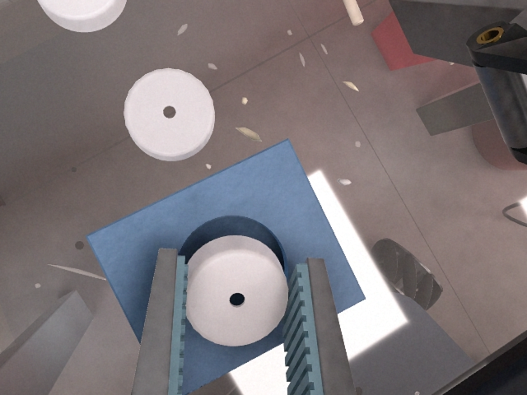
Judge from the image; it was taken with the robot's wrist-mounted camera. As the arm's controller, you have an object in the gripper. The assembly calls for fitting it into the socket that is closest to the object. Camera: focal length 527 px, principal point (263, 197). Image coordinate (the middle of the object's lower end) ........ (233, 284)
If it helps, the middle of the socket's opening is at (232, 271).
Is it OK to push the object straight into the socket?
No. Swing the object's tail end 14° up in the image, pivoting on its leading end. Move the object 2.9 mm up in the image. Then slide it straight in.
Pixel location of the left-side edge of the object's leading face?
(182, 285)
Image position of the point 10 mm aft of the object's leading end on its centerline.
(236, 297)
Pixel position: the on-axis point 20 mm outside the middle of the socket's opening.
(237, 280)
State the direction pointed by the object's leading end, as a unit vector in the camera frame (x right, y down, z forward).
[-0.14, -0.23, 0.96]
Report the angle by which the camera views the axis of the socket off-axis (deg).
8°
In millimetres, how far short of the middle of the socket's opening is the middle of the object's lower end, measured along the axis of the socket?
Can't tell exactly when looking along the axis: probably 0 to 17 mm. A side view would help.
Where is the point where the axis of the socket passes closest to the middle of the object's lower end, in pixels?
(233, 274)
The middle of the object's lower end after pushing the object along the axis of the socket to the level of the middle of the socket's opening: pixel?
(232, 281)
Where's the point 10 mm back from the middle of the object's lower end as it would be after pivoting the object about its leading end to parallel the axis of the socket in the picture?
(236, 289)
